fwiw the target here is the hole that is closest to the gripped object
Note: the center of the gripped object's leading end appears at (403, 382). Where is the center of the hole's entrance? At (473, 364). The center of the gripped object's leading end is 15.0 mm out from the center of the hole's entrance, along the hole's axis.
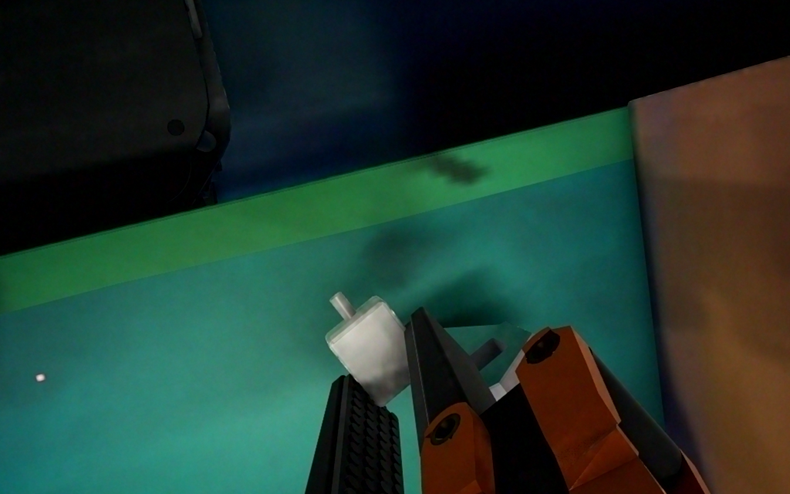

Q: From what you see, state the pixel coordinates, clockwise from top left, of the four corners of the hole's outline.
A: (439, 380), (492, 337), (509, 346), (453, 393)
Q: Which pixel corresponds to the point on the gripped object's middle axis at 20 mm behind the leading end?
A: (359, 326)
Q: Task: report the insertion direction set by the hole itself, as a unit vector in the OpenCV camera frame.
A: [0.59, 0.79, 0.16]
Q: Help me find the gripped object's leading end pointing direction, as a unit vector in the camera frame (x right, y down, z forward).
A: [0.60, 0.78, 0.17]
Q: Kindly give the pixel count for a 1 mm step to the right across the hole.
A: 3.3
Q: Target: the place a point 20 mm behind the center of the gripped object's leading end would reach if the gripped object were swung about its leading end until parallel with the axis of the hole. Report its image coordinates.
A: (359, 326)
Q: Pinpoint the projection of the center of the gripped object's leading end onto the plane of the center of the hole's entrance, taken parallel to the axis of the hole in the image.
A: (435, 422)
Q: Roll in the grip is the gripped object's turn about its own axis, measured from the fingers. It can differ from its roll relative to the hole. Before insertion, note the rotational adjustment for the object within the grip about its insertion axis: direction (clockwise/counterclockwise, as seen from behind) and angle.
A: Clockwise, 14°
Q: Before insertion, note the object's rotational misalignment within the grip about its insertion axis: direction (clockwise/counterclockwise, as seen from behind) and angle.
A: Counterclockwise, 14°
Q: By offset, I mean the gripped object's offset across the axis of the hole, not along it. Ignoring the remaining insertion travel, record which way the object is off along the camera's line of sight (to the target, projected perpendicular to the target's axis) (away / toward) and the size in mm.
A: Toward, 16 mm
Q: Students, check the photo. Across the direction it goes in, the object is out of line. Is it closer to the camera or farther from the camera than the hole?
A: Closer
